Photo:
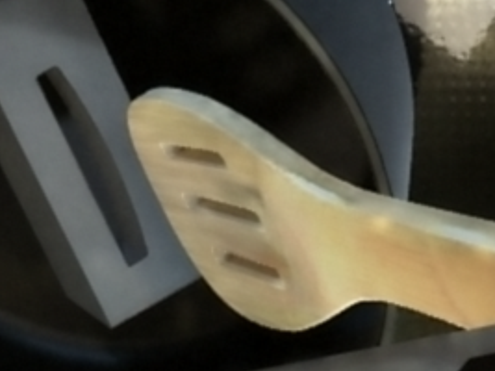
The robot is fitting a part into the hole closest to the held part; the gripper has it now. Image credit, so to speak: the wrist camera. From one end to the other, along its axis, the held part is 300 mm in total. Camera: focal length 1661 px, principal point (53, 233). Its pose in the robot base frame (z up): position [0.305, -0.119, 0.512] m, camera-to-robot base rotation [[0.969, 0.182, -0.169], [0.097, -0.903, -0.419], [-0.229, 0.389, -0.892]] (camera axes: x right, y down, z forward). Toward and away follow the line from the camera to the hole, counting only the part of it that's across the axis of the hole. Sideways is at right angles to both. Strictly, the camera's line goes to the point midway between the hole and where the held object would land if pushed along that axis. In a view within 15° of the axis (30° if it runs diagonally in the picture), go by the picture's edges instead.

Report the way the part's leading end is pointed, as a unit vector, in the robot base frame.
[-0.42, -0.31, -0.85]

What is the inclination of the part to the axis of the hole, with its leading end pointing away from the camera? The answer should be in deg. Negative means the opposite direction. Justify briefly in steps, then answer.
Leading end at (163, 187)
50 mm back along its center line: (234, 211)
If it were straight, that would be at (236, 216)
The difference has a component of 3.8 px nearer to the camera
At about 4.26 px/mm, that's 3.8 / 4.26 = 0.9 mm
Its tail end leans asin(0.9 / 50) = 1° that way, so its leading end points further from the camera
=> 1

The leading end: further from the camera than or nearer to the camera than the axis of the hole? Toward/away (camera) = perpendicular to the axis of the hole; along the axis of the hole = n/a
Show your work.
Leading end at (163, 187), hole at (97, 165)
Gap along the axis ≈ 10.4 mm
Pushed straight in, it lands at (150, 181)
Its miss has a component of 54.7 px further from the camera
Scale that way ≈ 3.78 px/mm
Offset = 54.7 / 3.78 = 14.5 mm
=> Further

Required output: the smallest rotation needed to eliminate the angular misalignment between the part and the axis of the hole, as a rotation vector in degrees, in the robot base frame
[1, 1, -1]

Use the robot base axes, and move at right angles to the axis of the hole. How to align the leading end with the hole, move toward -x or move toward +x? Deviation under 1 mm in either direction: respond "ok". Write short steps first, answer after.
Move toward the bottom of the picture ≈ 1.2 mm, along [-0.20, -0.89, 0.40]
Move further from the camera ≈ -14.5 mm, along [0.88, -0.35, -0.33]
x: 1.2 × -0.2 + -14.5 × 0.88 = -13.0 mm
=> -x

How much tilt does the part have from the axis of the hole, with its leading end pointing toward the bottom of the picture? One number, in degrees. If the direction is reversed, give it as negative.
1

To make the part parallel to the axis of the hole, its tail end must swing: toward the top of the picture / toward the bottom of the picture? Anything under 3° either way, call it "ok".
ok

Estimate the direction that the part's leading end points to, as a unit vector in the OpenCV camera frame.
[-0.25, -0.13, 0.96]

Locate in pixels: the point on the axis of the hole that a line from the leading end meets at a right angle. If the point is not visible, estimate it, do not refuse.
(109, 170)

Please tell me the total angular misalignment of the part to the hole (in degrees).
1
